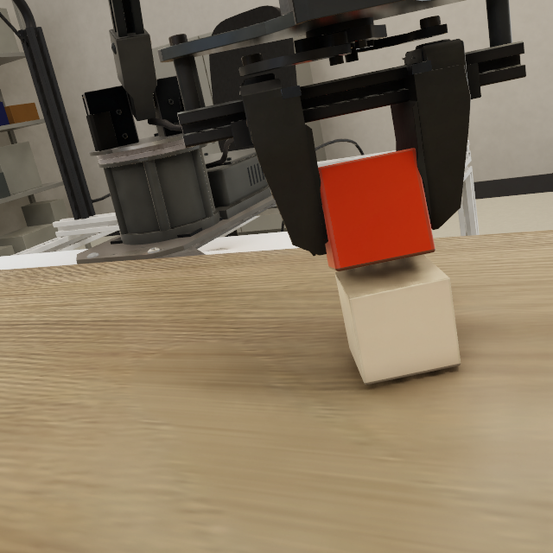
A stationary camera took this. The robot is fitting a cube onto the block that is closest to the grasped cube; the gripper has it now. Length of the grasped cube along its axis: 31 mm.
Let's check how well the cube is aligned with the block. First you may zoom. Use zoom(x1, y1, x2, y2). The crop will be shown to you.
zoom(260, 130, 490, 360)
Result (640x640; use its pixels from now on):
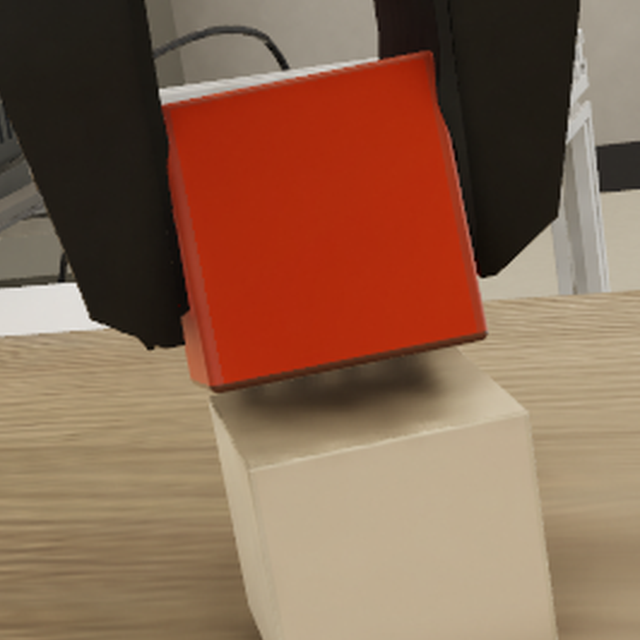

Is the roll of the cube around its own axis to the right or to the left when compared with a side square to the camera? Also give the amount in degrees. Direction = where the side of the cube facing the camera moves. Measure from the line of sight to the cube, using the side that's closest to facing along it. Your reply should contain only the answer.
right, 9 degrees

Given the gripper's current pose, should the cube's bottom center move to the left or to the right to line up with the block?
right

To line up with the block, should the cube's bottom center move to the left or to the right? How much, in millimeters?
right, 2.2 mm

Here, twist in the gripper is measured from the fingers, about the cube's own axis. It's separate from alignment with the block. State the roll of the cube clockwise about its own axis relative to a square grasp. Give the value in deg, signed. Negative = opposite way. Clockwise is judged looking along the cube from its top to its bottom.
0

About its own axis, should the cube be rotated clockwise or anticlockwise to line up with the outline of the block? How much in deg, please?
anticlockwise, 1 degree

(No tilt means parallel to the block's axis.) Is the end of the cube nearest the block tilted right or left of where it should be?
right

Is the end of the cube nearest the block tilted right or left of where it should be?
right

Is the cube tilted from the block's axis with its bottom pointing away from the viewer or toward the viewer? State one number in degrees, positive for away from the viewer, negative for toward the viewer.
-14
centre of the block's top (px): (357, 401)
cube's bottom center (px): (331, 364)
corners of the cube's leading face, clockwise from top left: (191, 386), (433, 337), (493, 339), (212, 395)
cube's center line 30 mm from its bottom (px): (279, 100)
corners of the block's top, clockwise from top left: (206, 394), (454, 343), (531, 408), (244, 467)
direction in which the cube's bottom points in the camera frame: [0.20, 0.98, 0.04]
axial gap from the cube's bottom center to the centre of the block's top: 4.8 mm
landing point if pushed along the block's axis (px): (337, 404)
